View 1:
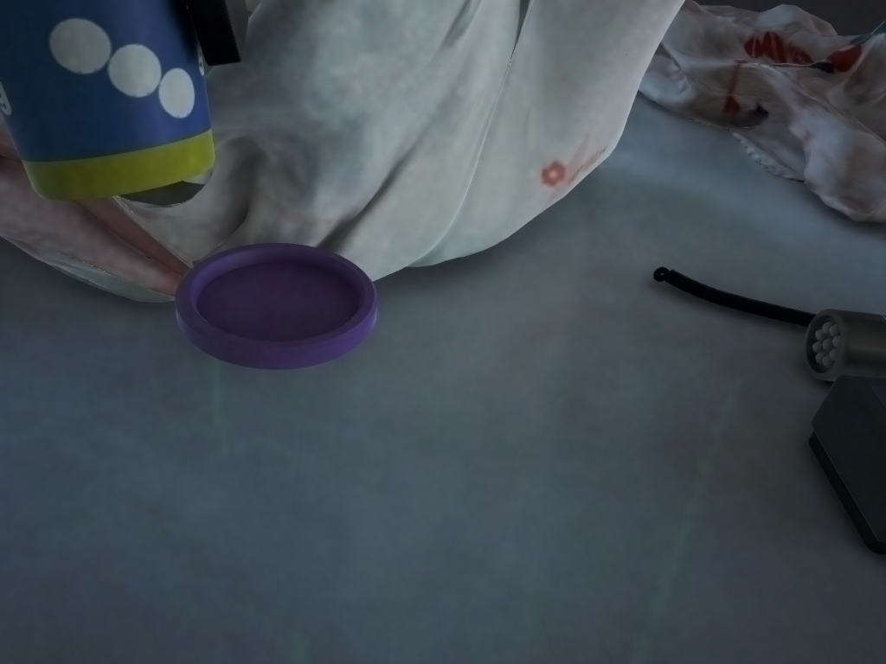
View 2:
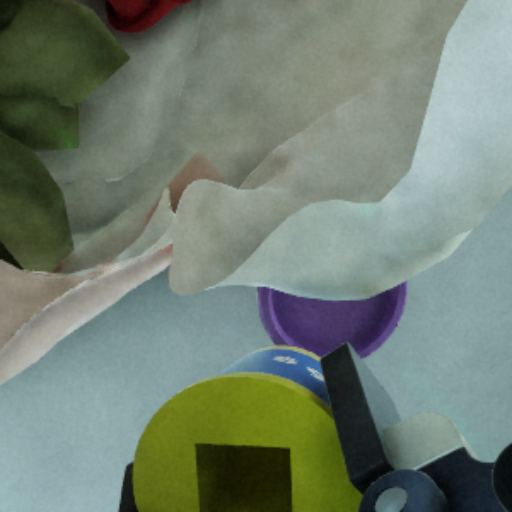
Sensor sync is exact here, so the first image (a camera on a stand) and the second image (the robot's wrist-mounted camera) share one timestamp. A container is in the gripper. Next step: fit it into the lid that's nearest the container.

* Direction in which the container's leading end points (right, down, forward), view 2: [0.21, -0.19, 0.96]
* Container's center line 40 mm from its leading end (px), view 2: (256, 481)
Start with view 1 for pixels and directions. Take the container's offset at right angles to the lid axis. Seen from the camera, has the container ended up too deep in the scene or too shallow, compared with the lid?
Too shallow
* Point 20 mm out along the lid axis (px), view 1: (279, 221)
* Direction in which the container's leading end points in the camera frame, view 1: [0.10, 0.90, 0.41]
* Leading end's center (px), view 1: (129, 177)
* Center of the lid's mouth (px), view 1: (279, 290)
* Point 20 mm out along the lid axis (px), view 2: (350, 310)
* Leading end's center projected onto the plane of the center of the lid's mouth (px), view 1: (143, 298)
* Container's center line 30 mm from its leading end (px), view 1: (89, 33)
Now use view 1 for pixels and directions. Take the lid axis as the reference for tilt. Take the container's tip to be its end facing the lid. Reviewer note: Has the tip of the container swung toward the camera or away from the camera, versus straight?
The tip has swung 14° toward the camera.
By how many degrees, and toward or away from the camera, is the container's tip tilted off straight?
14 degrees, toward the camera.
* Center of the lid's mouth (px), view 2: (334, 295)
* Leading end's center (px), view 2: (284, 409)
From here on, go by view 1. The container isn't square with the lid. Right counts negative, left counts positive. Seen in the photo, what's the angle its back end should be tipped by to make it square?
-10°
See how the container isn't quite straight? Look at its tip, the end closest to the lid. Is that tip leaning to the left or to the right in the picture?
Right
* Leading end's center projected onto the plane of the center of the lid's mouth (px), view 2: (269, 369)
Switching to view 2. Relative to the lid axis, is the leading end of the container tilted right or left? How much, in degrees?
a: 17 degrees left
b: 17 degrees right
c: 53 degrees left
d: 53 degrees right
b
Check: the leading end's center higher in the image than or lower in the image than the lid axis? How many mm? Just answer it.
Lower, 25.2 mm
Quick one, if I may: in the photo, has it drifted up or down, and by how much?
Down, 25.2 mm
